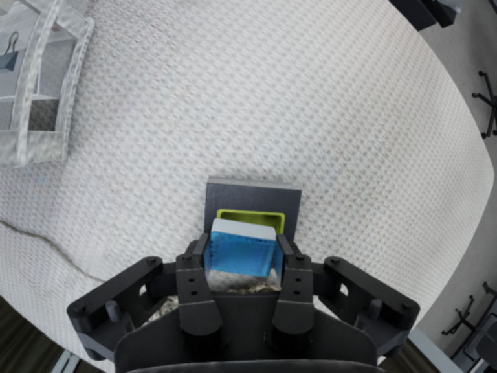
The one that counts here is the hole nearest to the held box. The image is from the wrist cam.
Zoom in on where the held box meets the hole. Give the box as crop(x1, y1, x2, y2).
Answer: crop(180, 170, 320, 310)
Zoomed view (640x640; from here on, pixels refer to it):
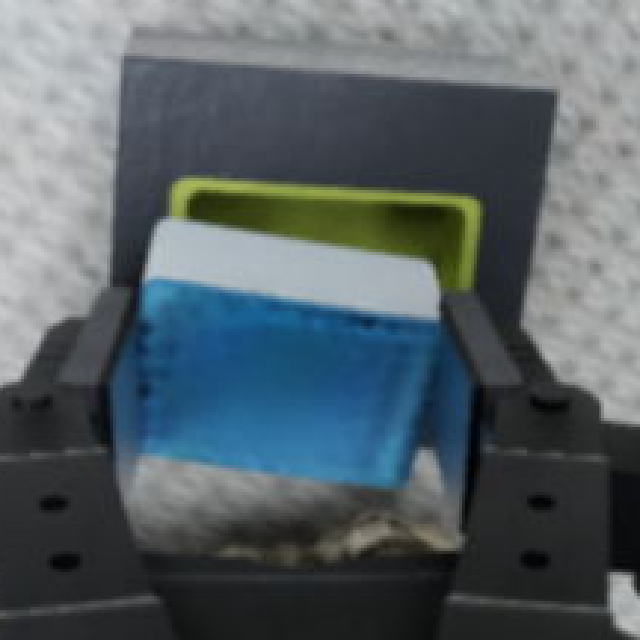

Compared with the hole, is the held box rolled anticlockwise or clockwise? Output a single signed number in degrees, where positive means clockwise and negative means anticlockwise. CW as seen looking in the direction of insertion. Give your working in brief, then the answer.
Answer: Across its leading end, its midline runs from (145, 298) to (416, 340)
Matched to the hole, that would run from (144, 307) to (419, 331)
So it's rolled about 5° clockwise
So: 5

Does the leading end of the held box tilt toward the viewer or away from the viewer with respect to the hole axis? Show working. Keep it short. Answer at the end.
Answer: Leading end at (283, 321)
10 mm back along its center line: (283, 357)
If it were straight, that would be at (289, 347)
The difference has a component of 8.4 px away from the viewer
At about 5.79 px/mm, that's 8.4 / 5.79 = 1.5 mm
Its rear end leans asin(1.5 / 10) = 9° that way, so its leading end points toward the viewer
So: Toward

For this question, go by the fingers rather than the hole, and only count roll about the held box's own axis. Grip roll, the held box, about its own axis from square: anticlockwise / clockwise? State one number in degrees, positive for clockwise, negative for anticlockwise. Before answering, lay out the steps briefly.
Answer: Across its leading end, its midline runs from (145, 298) to (416, 340)
Square in the fingers, that would run from (145, 318) to (420, 320)
So it's rolled about 10° clockwise
So: 10

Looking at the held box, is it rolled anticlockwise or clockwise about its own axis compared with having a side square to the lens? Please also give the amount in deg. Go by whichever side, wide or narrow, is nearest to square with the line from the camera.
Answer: 11° clockwise

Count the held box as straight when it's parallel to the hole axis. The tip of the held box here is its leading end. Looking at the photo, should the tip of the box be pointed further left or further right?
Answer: It should be pointed further left.

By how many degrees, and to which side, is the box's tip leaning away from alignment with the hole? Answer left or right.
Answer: 8 degrees, right
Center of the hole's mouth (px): (322, 297)
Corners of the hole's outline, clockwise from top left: (188, 188), (473, 205), (443, 391), (174, 383)
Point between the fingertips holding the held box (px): (287, 361)
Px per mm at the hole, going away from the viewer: 5.4
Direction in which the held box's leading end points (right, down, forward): [-0.03, -0.35, 0.94]
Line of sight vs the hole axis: 24°
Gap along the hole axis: 7.4 mm
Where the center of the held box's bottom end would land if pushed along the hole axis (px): (278, 303)
